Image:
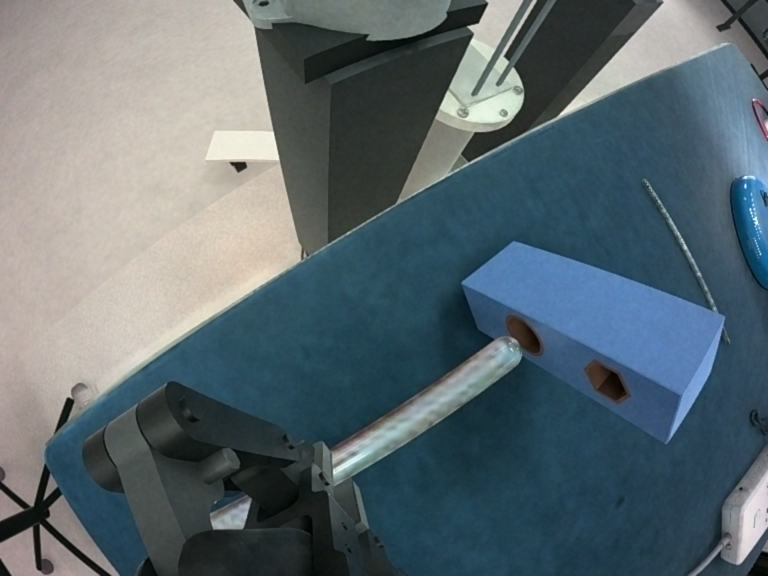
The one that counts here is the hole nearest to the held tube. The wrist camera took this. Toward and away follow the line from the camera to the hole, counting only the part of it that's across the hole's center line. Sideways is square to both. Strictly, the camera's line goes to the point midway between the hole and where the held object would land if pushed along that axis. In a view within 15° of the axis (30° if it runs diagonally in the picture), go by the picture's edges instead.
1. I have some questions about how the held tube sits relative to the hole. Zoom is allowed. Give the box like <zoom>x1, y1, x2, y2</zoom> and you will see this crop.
<zoom>390, 260, 580, 450</zoom>
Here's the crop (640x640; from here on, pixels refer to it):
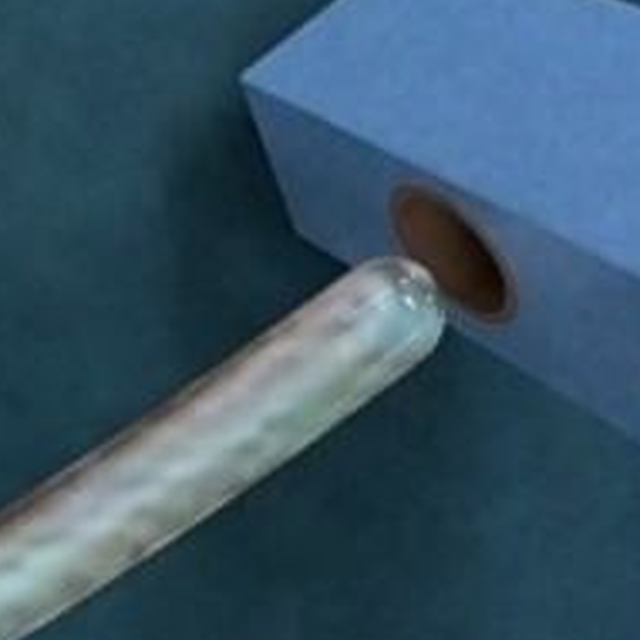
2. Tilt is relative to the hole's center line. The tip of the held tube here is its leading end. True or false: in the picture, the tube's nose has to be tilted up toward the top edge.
True
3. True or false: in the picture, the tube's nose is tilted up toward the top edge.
False
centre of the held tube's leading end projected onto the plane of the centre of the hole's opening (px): [461, 253]
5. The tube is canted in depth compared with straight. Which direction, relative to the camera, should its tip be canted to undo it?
Away from the camera
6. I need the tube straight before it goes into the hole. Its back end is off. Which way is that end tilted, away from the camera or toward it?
Away from the camera.
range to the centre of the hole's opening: 17.8 cm
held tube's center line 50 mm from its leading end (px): [125, 500]
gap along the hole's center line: 6 mm
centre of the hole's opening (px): [451, 256]
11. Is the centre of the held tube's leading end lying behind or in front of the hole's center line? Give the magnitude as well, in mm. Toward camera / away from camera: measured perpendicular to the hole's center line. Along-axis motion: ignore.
in front, 3 mm
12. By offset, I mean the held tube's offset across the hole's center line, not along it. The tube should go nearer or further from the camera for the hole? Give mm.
Further, 3 mm.
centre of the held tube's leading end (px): [430, 281]
